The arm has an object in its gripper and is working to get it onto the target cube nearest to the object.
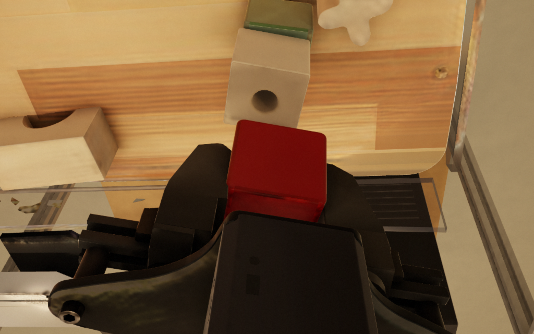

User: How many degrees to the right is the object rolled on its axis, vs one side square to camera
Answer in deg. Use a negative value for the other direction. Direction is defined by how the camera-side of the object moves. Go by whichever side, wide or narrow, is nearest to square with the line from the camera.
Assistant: 7
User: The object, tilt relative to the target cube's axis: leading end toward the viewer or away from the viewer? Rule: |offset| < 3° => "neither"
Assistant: toward
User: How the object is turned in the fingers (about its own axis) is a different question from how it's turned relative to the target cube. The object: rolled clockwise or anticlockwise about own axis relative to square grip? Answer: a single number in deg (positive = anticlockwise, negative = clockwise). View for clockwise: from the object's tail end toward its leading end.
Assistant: 0
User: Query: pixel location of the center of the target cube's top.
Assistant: (265, 100)
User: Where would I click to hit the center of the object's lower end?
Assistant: (274, 155)
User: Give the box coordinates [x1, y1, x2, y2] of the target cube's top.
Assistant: [222, 60, 311, 136]
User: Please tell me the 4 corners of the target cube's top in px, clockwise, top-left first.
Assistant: (230, 60), (311, 74), (295, 136), (222, 124)
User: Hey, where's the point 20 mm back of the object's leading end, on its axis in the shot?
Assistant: (270, 201)
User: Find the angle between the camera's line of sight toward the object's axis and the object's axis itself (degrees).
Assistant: 48°
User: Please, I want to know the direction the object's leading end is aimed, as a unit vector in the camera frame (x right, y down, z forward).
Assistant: [0.07, -0.75, 0.66]
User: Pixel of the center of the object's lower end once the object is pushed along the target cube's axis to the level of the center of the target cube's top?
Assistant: (278, 101)
